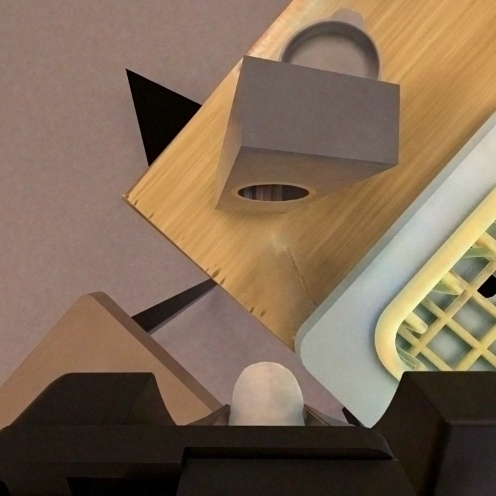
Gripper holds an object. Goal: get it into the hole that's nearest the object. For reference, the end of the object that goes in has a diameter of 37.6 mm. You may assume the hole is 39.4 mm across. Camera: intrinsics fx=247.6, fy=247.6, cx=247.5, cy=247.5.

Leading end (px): (268, 365)
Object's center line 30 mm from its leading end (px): (267, 420)
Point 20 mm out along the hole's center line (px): (271, 229)
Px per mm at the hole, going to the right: 1.8
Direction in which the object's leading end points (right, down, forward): [0.03, -1.00, 0.00]
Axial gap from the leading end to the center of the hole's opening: 93.2 mm
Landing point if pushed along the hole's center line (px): (273, 192)
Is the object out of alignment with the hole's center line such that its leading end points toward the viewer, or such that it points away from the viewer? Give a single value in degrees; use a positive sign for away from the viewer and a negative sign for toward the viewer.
-1.2
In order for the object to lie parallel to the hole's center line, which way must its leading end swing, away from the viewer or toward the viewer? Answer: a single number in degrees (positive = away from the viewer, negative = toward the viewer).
1.2
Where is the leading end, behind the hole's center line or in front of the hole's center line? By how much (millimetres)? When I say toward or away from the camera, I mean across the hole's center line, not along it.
Unclear from this view: somewhere between 11.0 mm in front and 1.0 mm in front. A closer look or another angle would help.
